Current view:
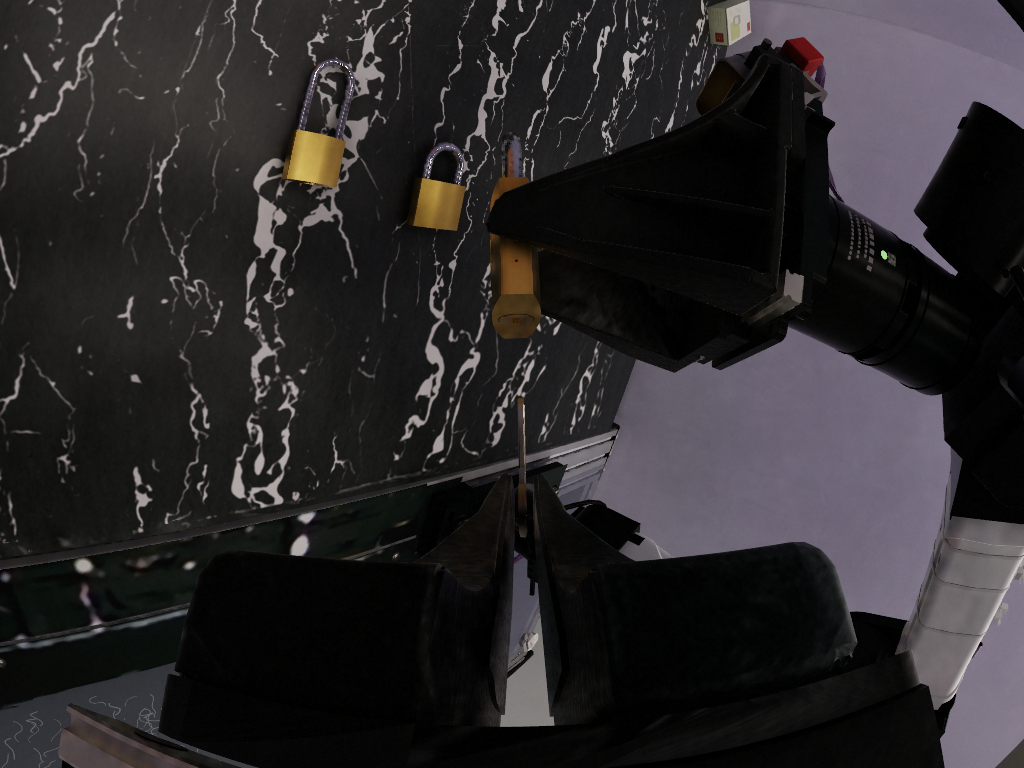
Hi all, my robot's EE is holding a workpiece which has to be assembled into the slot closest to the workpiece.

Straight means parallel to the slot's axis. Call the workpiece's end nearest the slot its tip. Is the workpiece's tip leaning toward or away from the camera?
It's leaning toward the camera.

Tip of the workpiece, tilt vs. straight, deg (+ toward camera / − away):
5°

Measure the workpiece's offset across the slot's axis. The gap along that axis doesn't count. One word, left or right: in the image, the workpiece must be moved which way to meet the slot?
left

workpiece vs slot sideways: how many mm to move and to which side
0.6 mm, left

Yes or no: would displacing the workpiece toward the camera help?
No
